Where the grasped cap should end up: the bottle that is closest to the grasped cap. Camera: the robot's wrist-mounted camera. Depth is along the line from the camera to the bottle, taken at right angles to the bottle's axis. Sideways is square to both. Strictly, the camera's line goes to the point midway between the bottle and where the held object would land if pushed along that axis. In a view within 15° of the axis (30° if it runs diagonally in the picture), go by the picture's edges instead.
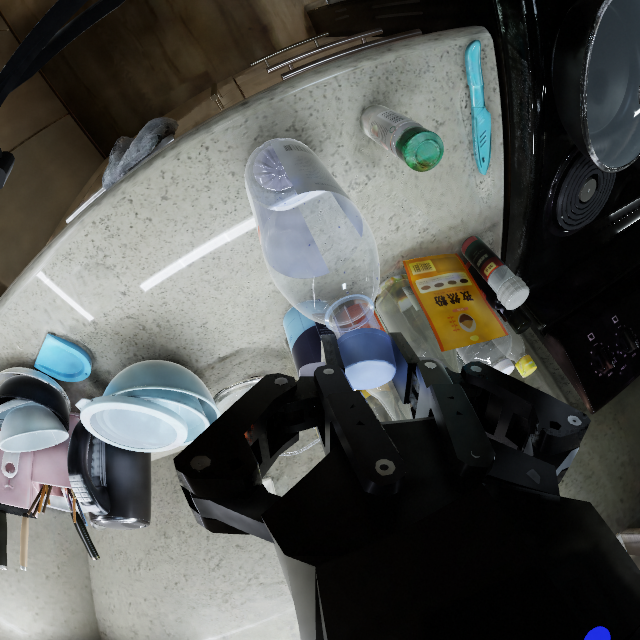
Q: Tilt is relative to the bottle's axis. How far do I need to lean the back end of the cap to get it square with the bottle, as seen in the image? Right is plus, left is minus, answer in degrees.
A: 12.4°
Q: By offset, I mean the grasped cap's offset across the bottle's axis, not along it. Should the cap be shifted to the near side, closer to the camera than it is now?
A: No
